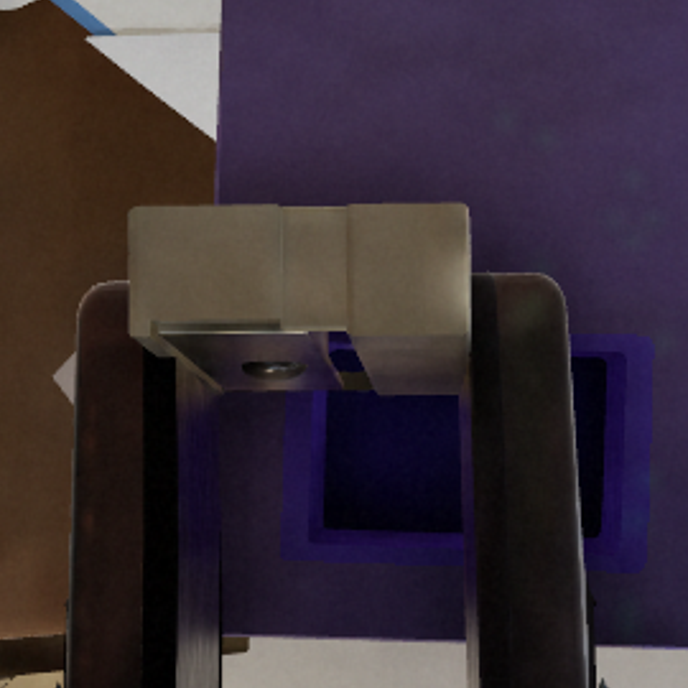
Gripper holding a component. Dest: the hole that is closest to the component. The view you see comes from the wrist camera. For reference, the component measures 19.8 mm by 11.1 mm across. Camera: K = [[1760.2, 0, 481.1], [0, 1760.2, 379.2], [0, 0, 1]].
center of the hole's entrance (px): [467, 448]
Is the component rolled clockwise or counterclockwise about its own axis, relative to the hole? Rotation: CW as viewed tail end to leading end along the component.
counterclockwise
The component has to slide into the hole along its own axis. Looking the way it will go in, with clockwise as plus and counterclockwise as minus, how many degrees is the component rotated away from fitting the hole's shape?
-2°
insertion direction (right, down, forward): [-0.02, 0.01, 1.00]
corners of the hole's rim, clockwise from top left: [314, 342], [626, 352], [620, 555], [307, 545]
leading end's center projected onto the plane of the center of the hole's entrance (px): [345, 327]
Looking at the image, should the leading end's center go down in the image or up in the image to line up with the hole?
down
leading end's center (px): [338, 321]
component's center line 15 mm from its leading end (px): [320, 312]
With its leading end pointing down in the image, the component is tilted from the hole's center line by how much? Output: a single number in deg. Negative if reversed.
0
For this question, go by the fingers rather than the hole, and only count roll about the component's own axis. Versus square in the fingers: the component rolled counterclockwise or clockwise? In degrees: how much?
1 deg clockwise
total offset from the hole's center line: 13.7 mm
